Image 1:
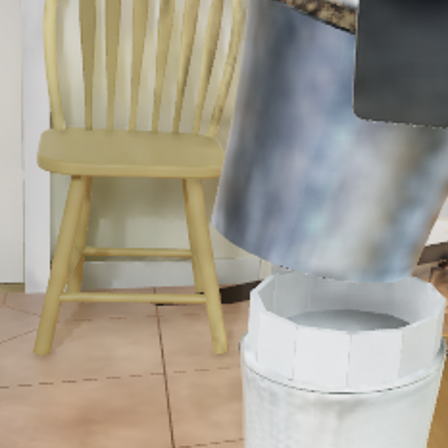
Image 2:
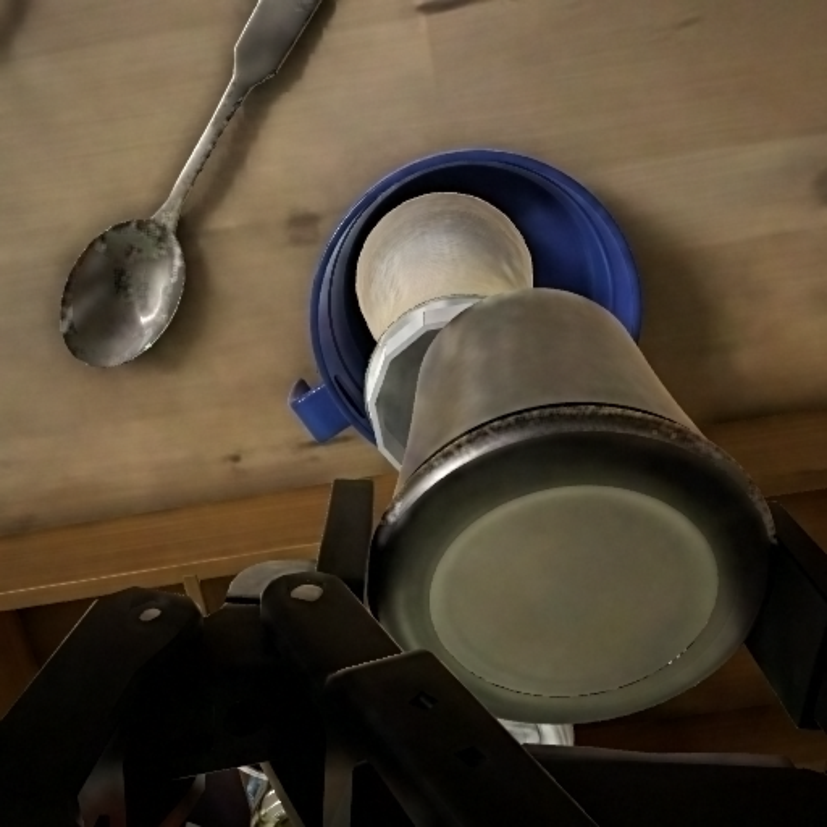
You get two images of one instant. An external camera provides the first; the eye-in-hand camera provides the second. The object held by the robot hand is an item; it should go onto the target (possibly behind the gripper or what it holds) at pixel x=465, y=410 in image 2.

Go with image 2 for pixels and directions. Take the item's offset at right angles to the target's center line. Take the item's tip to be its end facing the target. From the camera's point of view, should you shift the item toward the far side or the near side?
The far side

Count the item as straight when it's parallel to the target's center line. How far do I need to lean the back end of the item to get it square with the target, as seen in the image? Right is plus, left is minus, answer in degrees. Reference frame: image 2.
3°

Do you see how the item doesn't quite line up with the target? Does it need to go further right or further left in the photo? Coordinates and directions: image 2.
It needs to go further left.

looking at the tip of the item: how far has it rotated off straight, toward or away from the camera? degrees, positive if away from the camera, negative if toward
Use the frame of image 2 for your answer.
-12°
